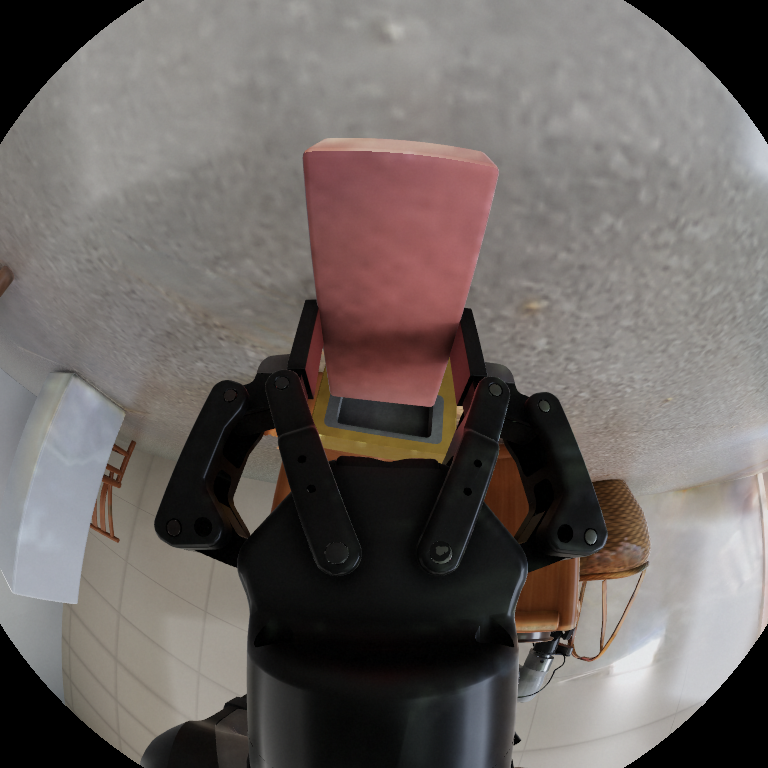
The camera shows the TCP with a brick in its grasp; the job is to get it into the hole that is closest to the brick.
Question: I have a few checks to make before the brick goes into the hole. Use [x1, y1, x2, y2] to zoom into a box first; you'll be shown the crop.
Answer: [130, 70, 560, 500]
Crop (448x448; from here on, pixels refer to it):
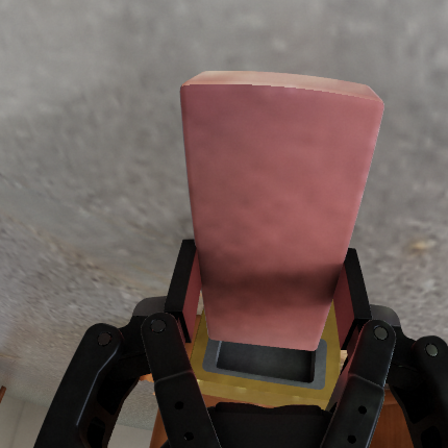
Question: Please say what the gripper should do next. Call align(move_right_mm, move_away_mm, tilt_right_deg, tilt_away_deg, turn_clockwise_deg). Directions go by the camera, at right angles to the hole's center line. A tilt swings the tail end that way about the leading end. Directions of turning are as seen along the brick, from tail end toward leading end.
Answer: align(5.2, -0.9, 5, -6, 1)
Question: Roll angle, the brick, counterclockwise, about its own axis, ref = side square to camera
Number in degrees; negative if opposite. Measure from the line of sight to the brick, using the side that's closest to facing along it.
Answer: -2
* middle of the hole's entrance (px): (267, 354)
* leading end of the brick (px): (264, 328)
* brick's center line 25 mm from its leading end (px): (266, 299)
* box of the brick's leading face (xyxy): [208, 306, 316, 352]
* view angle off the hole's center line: 26°
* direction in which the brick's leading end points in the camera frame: [-0.05, 0.59, 0.80]
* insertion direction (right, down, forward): [-0.10, 0.49, 0.86]
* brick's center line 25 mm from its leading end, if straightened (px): (269, 303)
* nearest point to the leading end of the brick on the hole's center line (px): (273, 331)
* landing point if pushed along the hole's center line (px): (259, 351)
